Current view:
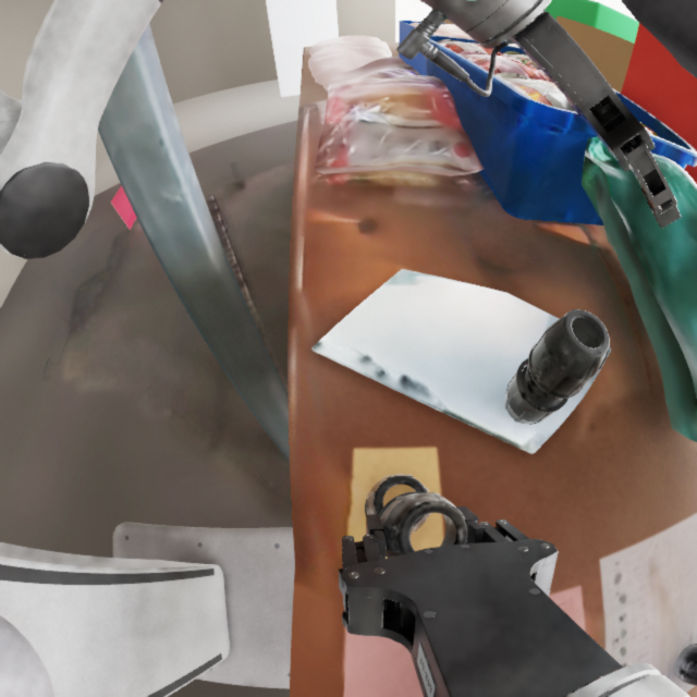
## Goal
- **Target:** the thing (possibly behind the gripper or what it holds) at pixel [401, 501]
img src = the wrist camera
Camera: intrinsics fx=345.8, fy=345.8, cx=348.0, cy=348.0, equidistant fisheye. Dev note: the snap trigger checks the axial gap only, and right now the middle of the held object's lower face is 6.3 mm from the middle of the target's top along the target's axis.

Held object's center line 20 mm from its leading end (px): [421, 531]
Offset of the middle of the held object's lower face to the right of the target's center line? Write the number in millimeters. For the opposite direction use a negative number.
6.2
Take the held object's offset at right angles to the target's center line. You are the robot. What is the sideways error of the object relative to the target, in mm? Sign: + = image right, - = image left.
+6.2 mm
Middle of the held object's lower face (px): [414, 529]
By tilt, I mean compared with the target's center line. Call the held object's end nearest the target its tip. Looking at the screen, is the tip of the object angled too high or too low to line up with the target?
Too high
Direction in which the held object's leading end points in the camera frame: [-0.03, 0.43, 0.90]
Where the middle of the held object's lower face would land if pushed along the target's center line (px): [412, 529]
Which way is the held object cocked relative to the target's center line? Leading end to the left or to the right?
Left
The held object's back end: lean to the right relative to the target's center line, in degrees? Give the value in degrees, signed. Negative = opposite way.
5
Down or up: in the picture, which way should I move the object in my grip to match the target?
up
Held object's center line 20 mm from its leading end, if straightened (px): [418, 528]
